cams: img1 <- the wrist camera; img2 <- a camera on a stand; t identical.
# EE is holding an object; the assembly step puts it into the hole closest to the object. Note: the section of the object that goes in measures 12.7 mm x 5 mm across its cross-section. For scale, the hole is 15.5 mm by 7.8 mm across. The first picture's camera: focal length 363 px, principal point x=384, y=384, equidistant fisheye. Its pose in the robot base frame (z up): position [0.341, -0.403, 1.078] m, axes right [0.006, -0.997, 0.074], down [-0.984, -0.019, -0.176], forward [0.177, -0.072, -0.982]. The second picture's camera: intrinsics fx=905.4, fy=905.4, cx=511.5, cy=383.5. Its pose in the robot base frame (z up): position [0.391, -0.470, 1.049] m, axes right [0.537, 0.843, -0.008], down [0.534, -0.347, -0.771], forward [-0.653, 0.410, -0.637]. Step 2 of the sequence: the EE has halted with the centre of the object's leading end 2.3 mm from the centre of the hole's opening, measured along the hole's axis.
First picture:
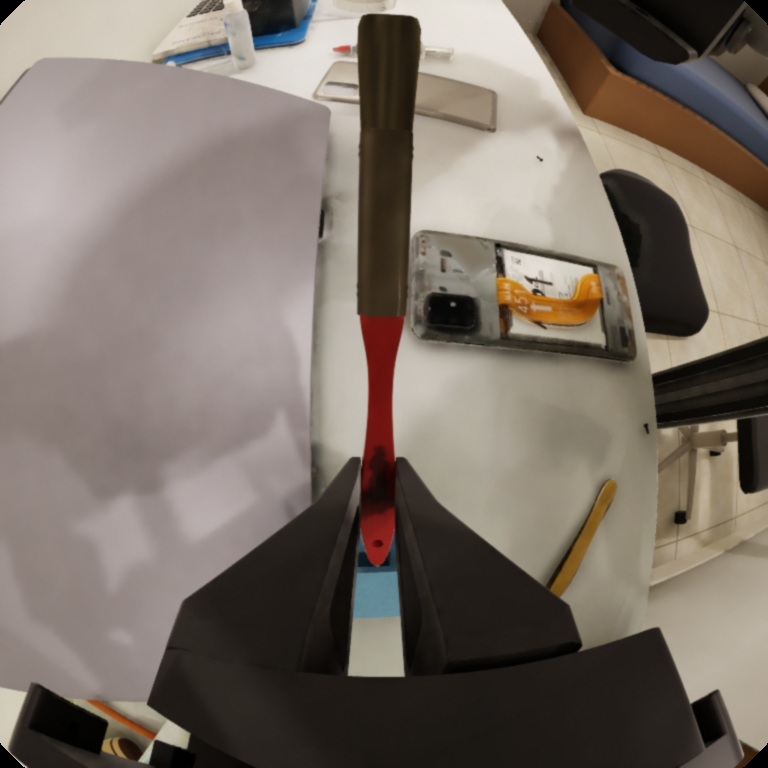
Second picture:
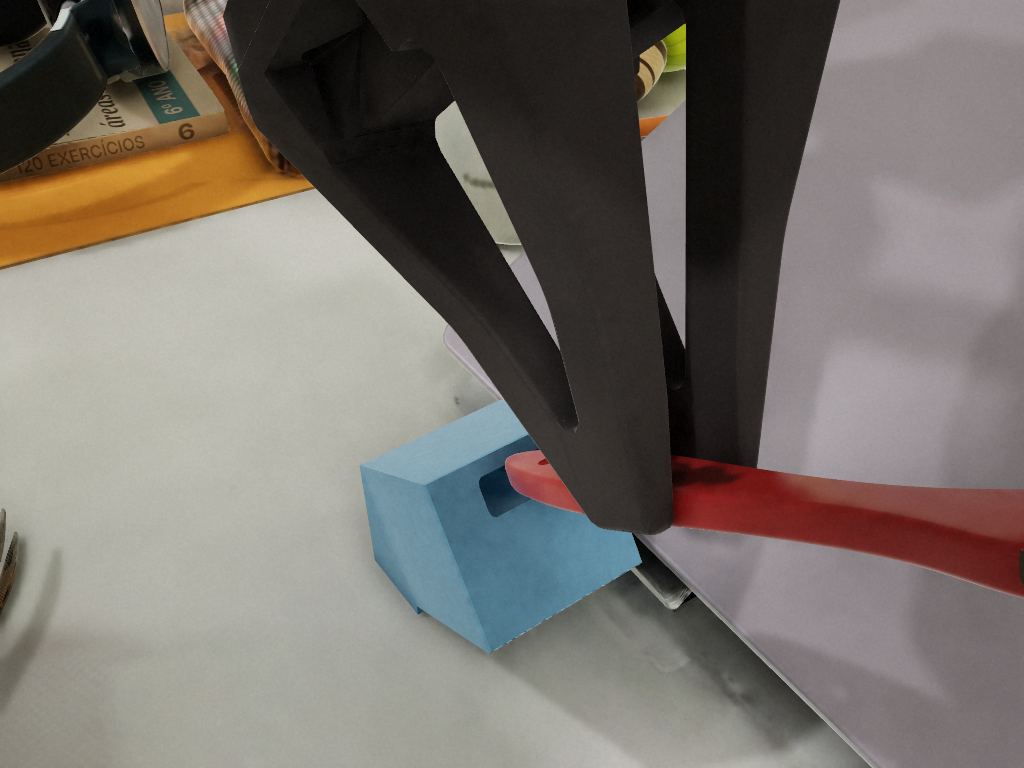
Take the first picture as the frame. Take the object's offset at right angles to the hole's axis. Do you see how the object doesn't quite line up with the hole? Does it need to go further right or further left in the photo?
It needs to go further left.

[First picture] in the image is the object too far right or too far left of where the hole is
too far right

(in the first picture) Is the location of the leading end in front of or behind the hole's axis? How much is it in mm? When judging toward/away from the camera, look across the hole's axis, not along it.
In front, 3.1 mm

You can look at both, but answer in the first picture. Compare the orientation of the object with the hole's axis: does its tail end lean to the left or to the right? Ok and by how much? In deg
Left, 1°

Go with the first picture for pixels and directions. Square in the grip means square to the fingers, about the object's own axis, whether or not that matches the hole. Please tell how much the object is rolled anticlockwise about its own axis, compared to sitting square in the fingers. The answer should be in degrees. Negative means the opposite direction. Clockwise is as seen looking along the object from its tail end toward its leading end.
3

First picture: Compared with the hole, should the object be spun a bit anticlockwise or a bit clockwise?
anticlockwise

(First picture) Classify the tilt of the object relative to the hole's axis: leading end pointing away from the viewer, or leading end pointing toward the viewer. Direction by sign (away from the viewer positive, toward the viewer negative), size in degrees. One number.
1
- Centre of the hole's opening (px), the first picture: x=372, y=559
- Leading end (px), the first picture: x=376, y=561
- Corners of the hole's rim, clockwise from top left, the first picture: x=352, y=552, x=390, y=551, x=392, y=565, x=353, y=567
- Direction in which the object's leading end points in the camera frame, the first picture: [-0.02, 0.90, 0.43]
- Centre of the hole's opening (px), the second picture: x=521, y=480
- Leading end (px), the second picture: x=514, y=468
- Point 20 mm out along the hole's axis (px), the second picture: x=578, y=493
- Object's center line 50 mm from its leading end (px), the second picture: x=697, y=493
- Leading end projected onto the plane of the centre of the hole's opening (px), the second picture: x=508, y=467
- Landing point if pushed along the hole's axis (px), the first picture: x=376, y=565
